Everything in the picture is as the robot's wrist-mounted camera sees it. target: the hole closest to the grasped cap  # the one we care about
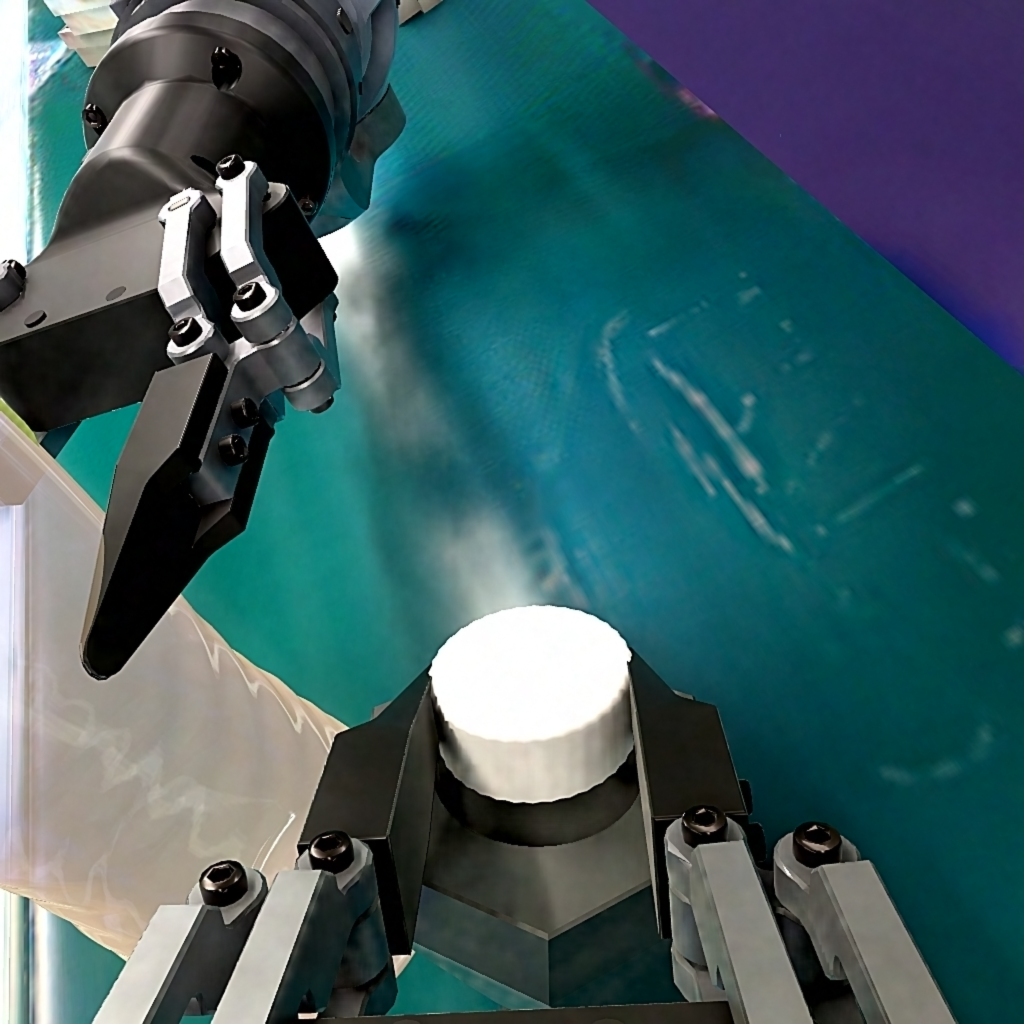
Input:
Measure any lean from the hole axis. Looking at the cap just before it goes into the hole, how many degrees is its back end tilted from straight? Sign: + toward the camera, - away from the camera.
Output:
+2°
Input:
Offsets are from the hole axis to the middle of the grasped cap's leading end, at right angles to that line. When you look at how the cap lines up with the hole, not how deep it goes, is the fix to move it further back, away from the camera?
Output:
No
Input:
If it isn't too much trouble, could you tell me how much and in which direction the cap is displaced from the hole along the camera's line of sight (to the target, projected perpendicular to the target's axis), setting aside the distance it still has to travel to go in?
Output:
1.9 mm away from the camera
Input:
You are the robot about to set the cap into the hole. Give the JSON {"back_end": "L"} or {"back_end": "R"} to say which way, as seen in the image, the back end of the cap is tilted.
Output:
{"back_end": "L"}
